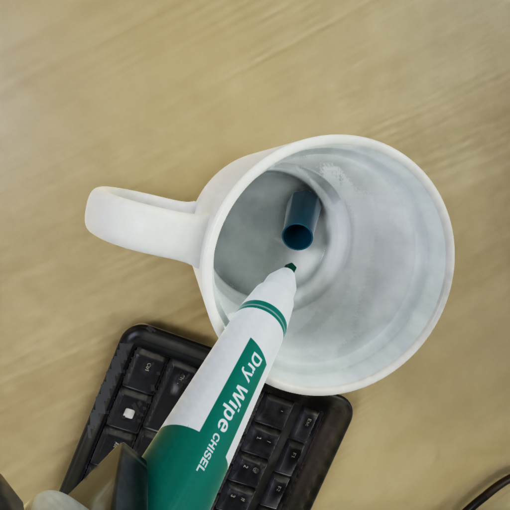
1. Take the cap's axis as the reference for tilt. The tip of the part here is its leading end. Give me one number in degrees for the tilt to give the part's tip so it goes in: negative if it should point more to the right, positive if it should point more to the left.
+8.9°
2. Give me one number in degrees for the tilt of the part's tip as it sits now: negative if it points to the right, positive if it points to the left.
-8.9°
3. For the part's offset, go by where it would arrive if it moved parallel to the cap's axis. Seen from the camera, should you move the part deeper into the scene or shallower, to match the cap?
Deeper
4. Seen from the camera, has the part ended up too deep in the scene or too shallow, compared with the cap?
Too shallow
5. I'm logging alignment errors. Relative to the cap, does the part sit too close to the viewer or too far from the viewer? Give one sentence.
It sits too close to the viewer.
